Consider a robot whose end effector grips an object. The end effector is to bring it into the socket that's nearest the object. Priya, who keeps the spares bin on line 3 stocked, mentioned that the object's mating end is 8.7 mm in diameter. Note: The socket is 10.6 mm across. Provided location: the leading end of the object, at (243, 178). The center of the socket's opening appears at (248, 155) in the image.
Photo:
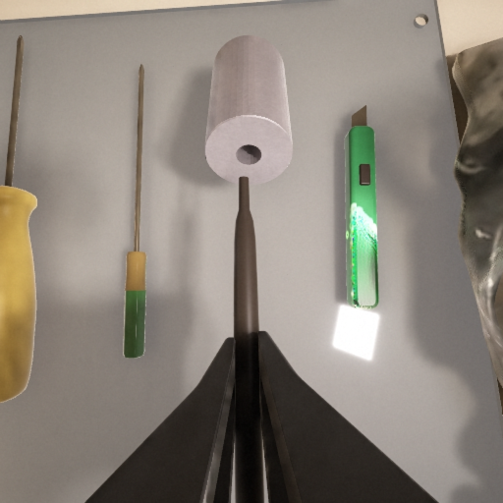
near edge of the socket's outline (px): (248, 144)
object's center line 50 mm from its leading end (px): (246, 307)
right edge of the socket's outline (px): (261, 155)
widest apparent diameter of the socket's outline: 26 px
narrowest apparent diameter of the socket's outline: 20 px
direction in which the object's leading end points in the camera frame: [-0.02, -0.98, 0.21]
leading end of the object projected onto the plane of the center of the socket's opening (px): (244, 155)
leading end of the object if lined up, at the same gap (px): (248, 177)
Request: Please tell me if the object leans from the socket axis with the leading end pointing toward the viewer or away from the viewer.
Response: toward
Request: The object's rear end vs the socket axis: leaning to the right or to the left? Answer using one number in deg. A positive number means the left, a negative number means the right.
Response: -1
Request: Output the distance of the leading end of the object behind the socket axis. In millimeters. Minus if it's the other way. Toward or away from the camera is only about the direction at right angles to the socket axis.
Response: +0.4
